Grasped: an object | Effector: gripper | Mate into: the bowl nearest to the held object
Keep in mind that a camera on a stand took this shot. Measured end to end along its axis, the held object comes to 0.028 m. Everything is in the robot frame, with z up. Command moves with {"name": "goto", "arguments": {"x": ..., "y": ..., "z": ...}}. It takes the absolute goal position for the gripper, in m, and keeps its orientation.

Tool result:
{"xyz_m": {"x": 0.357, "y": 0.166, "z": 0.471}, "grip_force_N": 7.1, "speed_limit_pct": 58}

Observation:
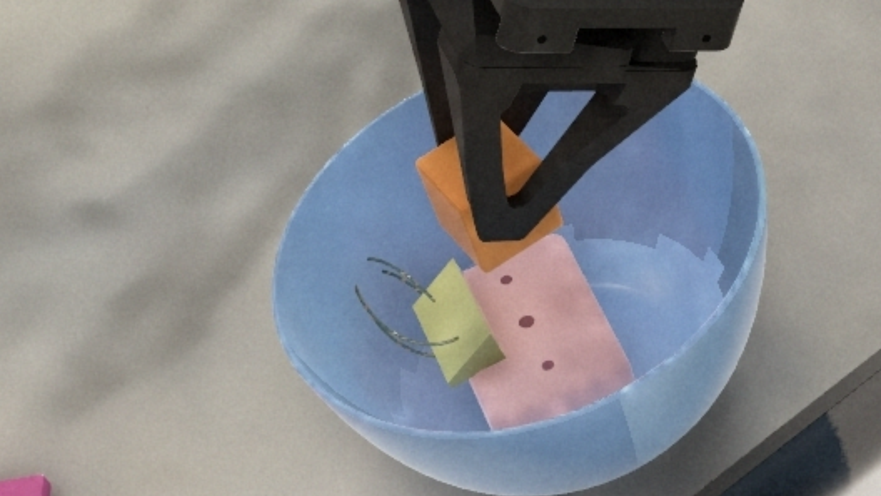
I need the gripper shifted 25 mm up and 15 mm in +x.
{"name": "goto", "arguments": {"x": 0.372, "y": 0.166, "z": 0.496}}

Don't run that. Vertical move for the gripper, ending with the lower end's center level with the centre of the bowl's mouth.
{"name": "goto", "arguments": {"x": 0.357, "y": 0.166, "z": 0.469}}

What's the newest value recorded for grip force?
7.1 N
